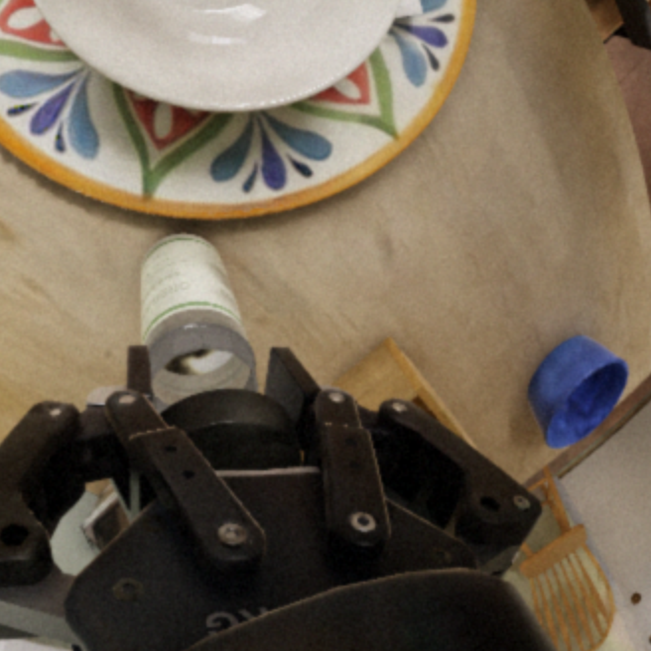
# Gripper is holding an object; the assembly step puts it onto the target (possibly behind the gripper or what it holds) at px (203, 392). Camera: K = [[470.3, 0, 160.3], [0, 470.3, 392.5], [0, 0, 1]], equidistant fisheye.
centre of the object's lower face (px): x=219, y=444
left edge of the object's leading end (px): x=145, y=457
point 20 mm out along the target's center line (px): x=209, y=428
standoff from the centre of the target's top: 32 mm
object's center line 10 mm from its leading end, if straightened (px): x=223, y=467
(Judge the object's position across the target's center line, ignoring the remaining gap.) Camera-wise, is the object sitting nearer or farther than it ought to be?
nearer
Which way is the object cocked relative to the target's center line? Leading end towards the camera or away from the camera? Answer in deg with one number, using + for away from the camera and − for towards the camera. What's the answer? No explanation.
-2
